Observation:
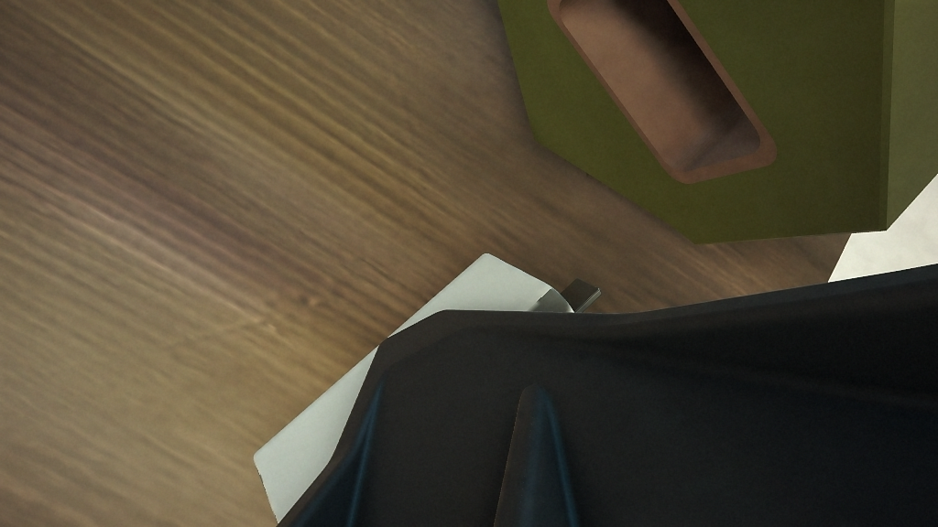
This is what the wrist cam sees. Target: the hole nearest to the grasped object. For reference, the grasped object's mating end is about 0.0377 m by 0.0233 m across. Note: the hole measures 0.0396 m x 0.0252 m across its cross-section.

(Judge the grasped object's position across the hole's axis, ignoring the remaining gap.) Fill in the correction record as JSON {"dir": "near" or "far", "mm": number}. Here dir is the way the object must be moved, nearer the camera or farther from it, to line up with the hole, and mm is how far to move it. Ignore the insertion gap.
{"dir": "near", "mm": 7.7}
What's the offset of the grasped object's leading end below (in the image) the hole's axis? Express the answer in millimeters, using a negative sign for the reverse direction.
24.1
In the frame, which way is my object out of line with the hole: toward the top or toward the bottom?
bottom
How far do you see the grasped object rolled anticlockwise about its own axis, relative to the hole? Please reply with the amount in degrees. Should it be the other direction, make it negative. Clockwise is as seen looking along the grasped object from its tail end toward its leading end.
-22
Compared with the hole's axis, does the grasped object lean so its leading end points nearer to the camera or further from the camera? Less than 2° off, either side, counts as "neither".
neither
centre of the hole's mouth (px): (652, 73)
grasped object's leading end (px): (604, 310)
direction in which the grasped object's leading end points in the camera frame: [0.74, -0.65, 0.20]
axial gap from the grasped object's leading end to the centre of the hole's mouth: 33.4 mm
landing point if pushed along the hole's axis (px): (729, 188)
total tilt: 1°
